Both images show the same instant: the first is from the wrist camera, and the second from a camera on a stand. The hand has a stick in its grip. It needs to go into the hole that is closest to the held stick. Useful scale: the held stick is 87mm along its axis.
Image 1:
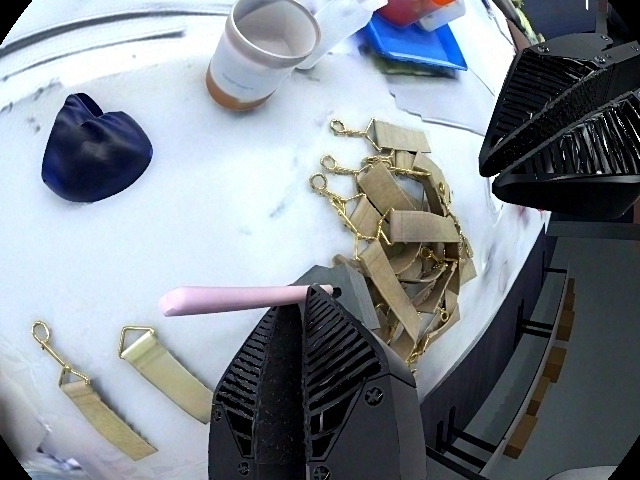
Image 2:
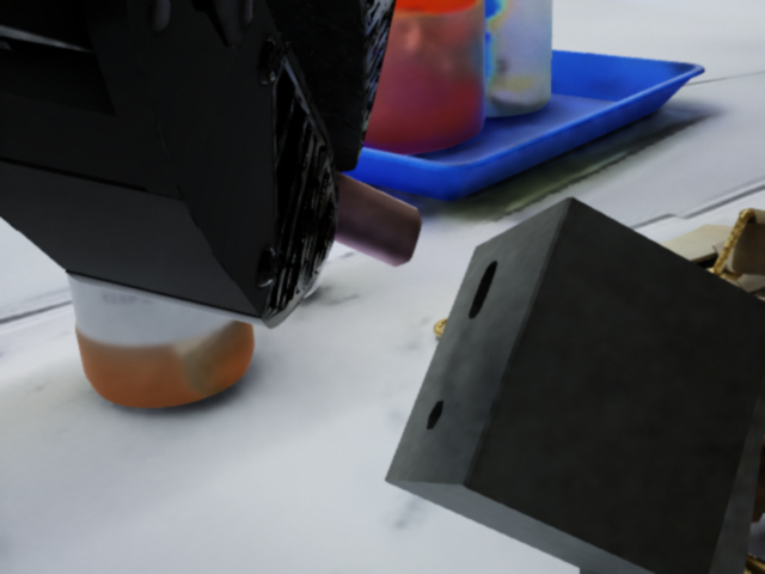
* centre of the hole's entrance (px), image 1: [331, 294]
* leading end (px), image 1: [323, 292]
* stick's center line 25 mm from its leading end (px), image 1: [299, 295]
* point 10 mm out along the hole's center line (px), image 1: [324, 292]
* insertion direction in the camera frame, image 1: [0.38, 0.30, 0.88]
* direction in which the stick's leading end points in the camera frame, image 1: [0.43, 0.14, 0.89]
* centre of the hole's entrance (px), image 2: [483, 289]
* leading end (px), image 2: [413, 241]
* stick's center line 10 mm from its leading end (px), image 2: [367, 220]
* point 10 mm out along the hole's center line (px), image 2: [438, 267]
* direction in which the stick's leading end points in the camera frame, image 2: [0.86, 0.37, 0.35]
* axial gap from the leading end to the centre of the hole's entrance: 16.8 mm
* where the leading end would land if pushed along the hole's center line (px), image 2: [489, 279]
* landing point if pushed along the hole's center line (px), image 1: [334, 295]
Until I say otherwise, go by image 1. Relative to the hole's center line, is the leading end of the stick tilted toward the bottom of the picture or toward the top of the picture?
up
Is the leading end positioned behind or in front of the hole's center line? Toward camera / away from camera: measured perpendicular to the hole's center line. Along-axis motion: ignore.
in front
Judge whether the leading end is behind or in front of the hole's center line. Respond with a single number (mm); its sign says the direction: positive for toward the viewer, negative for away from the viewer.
+2.4
